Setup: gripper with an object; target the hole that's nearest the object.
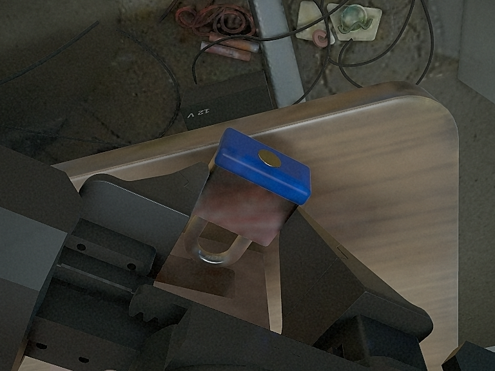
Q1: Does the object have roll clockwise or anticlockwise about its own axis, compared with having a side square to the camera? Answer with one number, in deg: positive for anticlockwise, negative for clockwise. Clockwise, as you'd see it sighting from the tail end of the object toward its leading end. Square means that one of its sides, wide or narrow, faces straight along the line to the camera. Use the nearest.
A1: 14
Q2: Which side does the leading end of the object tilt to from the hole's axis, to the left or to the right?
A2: left
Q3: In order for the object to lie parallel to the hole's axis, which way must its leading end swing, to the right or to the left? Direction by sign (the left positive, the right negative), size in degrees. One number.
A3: -9
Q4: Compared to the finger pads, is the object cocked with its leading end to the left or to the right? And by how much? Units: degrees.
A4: 0 degrees
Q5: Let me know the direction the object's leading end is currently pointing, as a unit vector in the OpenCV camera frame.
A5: [-0.46, 0.71, 0.54]
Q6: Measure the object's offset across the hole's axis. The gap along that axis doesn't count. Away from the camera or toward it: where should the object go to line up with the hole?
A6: Toward it
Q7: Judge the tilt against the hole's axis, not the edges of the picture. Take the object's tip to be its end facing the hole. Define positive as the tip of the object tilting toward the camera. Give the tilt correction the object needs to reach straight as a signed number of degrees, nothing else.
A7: 5
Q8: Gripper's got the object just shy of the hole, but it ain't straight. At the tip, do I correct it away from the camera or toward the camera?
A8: Toward
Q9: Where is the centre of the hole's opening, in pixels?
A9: (195, 274)
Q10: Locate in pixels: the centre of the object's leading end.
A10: (201, 262)
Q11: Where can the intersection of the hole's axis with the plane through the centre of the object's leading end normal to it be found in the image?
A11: (197, 267)
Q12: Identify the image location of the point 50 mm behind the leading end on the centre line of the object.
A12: (247, 192)
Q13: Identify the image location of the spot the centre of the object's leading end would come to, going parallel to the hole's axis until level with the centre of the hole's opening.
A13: (198, 269)
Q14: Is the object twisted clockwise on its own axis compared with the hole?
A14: yes
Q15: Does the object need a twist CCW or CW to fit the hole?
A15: It needs a 5° twist CCW.
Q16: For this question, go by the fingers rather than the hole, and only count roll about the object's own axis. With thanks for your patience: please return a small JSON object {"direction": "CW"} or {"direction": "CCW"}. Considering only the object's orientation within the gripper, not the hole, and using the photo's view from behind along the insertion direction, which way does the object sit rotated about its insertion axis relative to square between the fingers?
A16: {"direction": "CW"}
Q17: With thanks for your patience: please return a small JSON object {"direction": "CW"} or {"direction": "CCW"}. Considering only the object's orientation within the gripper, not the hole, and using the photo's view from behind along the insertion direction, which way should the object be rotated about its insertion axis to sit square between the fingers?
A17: {"direction": "CCW"}
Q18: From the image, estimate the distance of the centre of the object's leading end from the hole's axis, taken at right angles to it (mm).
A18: 5 mm
